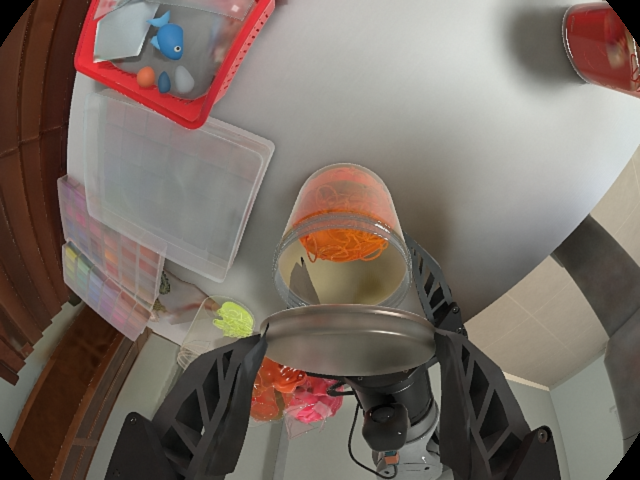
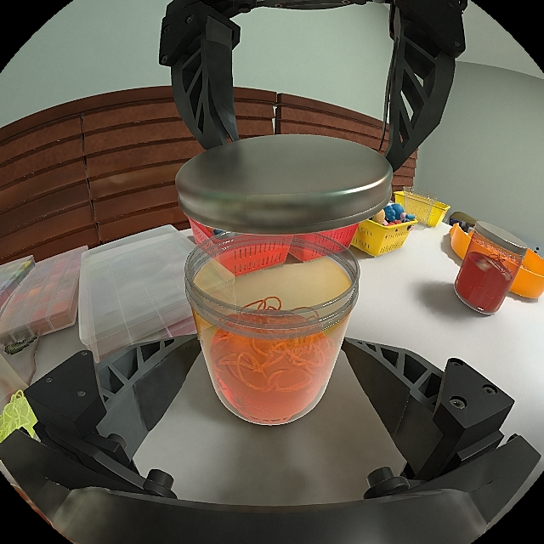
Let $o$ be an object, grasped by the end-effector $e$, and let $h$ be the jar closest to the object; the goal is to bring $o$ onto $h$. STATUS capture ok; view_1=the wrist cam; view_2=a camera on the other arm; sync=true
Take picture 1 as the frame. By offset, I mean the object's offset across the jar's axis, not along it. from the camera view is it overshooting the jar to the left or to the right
to the right

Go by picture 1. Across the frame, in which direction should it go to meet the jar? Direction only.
left

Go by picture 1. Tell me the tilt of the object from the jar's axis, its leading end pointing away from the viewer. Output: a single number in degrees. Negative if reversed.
-14.2

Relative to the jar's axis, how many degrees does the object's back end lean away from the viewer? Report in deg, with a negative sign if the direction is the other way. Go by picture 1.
+14.2

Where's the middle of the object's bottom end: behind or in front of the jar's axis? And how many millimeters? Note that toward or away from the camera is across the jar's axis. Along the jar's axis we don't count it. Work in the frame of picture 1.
1 mm behind
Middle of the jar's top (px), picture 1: x=341, y=286
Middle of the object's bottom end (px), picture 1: x=347, y=341
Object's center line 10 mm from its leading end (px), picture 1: x=346, y=361
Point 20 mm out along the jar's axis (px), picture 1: x=340, y=313
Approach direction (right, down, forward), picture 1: [0.09, -0.58, 0.81]
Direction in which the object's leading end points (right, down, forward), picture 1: [0.09, -0.76, 0.64]
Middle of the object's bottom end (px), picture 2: x=284, y=176
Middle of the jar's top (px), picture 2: x=272, y=254
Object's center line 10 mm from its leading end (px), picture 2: x=282, y=152
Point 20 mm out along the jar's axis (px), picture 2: x=273, y=213
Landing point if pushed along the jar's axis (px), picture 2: x=280, y=257
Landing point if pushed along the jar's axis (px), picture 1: x=348, y=287
